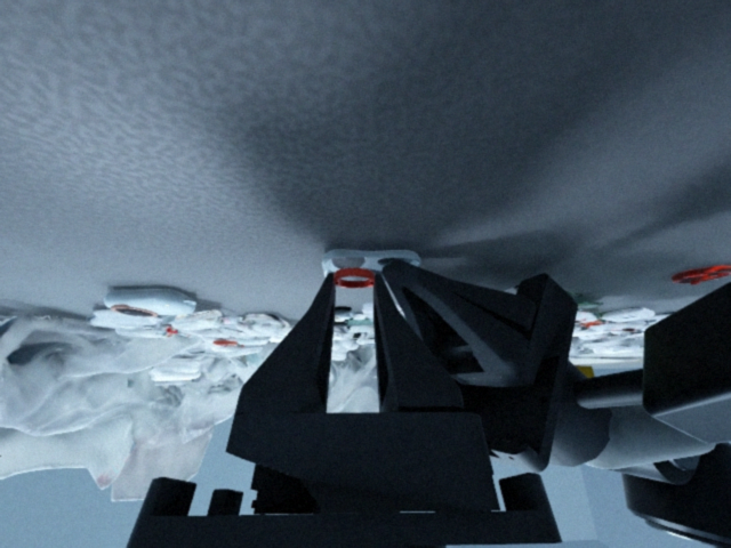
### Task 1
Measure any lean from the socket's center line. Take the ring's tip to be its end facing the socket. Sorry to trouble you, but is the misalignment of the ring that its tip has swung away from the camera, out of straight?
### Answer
No
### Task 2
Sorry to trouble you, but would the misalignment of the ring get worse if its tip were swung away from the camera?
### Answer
No
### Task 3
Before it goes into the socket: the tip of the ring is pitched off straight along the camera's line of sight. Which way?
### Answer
Toward the lens
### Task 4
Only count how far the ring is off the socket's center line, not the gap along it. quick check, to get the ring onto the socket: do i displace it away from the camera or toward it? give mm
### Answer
away from the camera, 9 mm
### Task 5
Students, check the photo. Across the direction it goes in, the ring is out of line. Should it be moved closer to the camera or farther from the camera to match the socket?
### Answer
Farther
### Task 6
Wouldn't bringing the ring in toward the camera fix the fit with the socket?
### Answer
No
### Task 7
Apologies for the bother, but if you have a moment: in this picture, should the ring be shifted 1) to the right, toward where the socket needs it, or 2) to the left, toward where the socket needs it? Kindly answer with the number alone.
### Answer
1
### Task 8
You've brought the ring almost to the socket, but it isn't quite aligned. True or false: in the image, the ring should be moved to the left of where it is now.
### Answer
False
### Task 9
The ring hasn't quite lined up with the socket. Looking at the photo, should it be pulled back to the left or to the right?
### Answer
It should be pulled back to the right.
